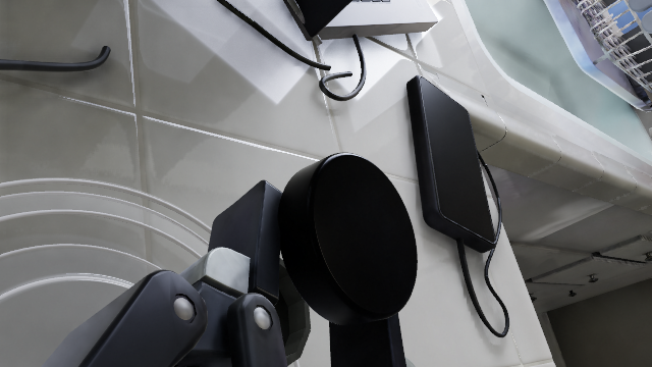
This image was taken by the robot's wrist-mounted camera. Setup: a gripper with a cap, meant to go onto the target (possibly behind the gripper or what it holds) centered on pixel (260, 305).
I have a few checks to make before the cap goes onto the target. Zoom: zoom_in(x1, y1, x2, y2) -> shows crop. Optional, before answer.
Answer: zoom_in(130, 17, 480, 367)
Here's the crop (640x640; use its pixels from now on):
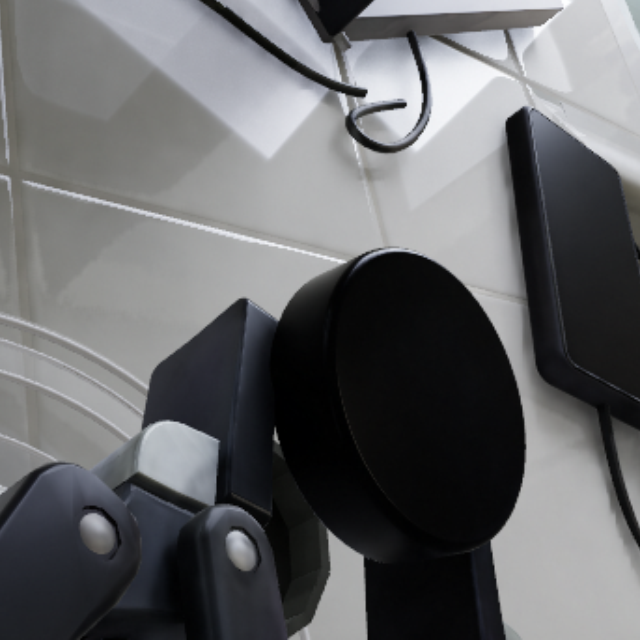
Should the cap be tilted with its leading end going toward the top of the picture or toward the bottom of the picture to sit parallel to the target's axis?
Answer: Down
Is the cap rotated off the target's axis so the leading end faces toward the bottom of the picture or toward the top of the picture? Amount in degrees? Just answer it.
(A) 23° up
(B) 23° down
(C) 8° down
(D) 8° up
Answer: D
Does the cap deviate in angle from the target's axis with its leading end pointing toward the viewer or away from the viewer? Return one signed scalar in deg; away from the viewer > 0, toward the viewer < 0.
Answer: -1
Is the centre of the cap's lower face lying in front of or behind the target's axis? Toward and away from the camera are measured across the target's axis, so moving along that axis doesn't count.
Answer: Behind
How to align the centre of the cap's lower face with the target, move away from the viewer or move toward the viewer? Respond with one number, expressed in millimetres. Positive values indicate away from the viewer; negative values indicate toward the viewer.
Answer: -8.4
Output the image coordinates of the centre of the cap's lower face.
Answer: (378, 412)
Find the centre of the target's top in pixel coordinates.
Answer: (238, 527)
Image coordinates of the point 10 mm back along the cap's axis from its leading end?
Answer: (429, 395)
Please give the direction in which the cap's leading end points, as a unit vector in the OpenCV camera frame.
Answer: [-0.73, 0.31, 0.61]
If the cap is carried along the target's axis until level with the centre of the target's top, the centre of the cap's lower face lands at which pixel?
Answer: (257, 478)
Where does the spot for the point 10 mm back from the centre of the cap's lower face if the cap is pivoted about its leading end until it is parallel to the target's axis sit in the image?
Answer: (424, 386)
